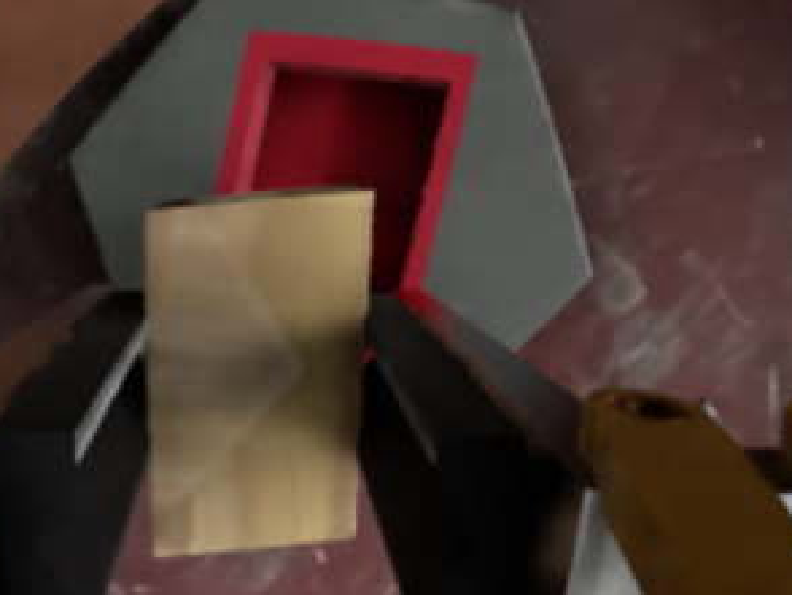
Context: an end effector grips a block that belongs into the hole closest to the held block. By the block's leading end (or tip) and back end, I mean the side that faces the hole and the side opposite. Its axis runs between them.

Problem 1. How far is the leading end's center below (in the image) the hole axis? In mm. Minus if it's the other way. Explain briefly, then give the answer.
Leading end at x=254, y=339, hole at x=325, y=207
Gap along the axis ≈ 26.2 mm
Pushed straight in, it lands at x=277, y=312
Its miss has a component of 105.7 px down in the image
Scale that way ≈ 5.03 px/mm
Offset = 105.7 / 5.03 = 21.0 mm
Answer: 21.0
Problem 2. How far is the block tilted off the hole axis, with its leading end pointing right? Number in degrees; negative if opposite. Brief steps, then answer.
Leading end at x=254, y=339
20 mm back along its center line: x=254, y=368
If it were straight, that would be at x=230, y=368
The difference has a component of 23.8 px right
At about 6.72 px/mm, that's 23.8 / 6.72 = 3.5 mm
Its back end leans asin(3.5 / 20) = 10° that way, so its leading end points left
Answer: -10
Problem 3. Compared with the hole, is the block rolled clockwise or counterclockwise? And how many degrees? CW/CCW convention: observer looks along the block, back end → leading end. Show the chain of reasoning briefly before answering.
Across its leading end, its midline runs from x=165, y=338 to x=342, y=341
Matched to the hole, that would run from x=167, y=323 to x=340, y=356
So it's rolled about 10° counterclockwise
Answer: 10 degrees counterclockwise
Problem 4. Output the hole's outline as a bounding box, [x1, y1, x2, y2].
[207, 62, 451, 350]
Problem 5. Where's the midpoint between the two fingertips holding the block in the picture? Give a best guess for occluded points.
x=254, y=353
